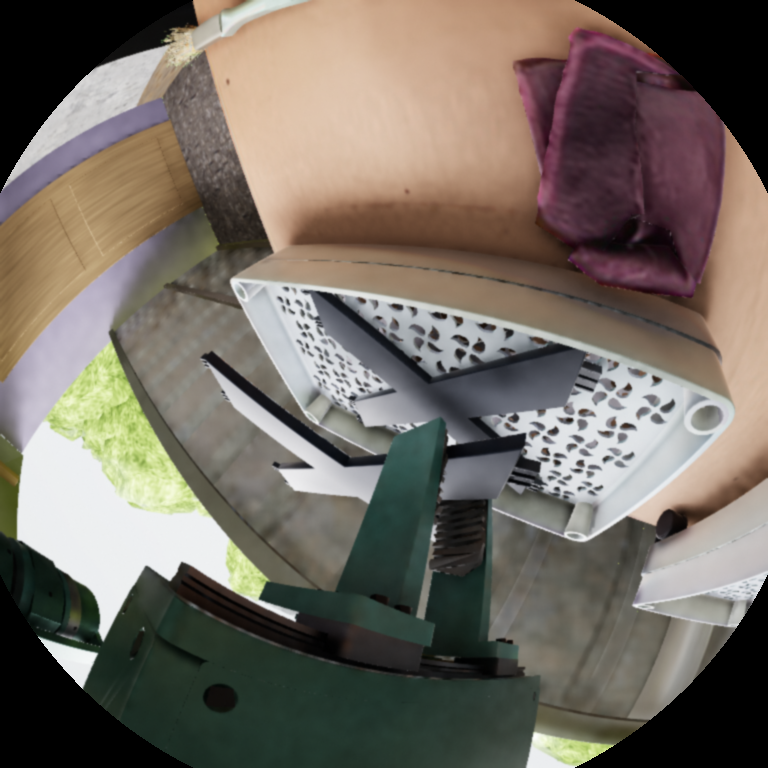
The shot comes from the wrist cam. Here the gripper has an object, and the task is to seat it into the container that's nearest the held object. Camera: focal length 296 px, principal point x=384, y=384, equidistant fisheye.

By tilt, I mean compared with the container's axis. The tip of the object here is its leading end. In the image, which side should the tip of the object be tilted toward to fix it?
Right
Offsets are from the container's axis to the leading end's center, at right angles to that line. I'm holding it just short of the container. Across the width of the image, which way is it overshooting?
To the left.
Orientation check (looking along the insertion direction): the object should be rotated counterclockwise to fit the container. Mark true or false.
True
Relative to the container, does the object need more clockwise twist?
No.
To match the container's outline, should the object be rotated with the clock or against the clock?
against
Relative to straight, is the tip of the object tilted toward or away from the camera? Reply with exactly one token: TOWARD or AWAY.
AWAY
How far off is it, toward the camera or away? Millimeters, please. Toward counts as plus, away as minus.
-13 mm
